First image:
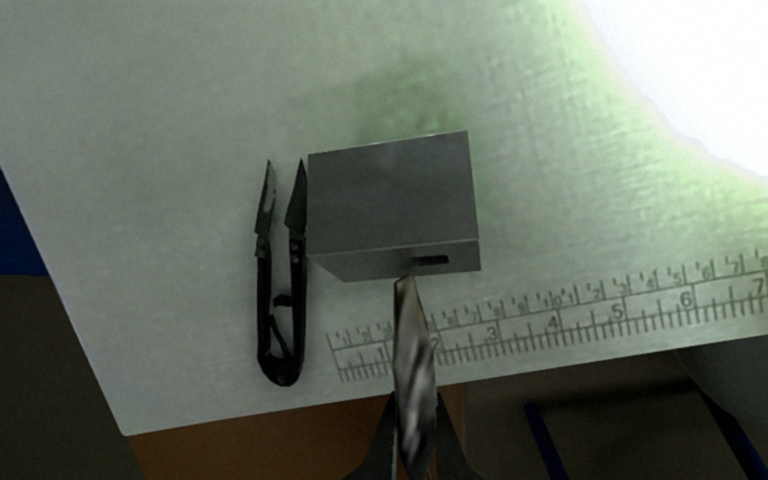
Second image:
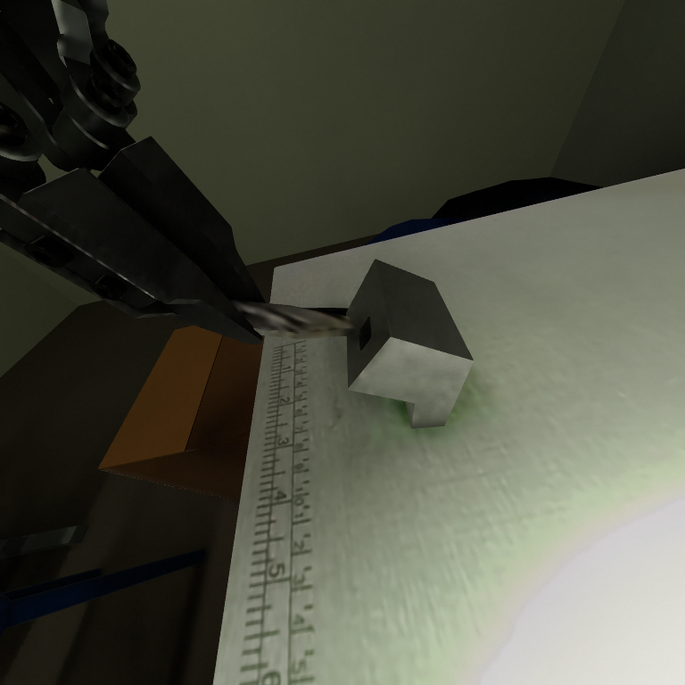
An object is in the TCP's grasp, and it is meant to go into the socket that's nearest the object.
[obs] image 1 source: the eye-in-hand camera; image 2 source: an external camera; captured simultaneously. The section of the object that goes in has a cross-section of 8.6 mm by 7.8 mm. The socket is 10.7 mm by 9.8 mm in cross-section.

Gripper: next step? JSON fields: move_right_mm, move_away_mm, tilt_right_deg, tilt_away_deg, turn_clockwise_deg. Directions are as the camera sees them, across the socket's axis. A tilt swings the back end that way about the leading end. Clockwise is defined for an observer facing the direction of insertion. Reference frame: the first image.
{"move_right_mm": 6.5, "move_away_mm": -7.1, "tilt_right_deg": 1, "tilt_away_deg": -14, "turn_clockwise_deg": -17}

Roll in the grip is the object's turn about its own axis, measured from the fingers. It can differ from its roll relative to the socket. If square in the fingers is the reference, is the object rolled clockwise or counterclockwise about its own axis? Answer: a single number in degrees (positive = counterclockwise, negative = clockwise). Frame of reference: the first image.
-9.2

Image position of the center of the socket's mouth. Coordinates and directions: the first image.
(429, 260)

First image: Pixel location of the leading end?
(407, 271)

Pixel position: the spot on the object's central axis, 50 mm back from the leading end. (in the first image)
(415, 447)

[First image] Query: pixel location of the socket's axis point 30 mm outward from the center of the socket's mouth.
(437, 372)

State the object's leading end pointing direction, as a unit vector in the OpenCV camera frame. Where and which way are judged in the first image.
[-0.04, -1.00, 0.08]

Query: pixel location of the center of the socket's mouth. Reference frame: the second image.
(364, 333)

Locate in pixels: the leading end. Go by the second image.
(354, 329)

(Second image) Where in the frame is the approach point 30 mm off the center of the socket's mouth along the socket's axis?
(283, 310)

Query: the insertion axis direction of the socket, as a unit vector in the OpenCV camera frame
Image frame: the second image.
[0.93, 0.24, 0.28]

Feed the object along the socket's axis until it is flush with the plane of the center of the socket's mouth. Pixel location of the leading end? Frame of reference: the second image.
(356, 330)

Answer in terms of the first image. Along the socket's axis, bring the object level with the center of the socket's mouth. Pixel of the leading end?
(407, 268)
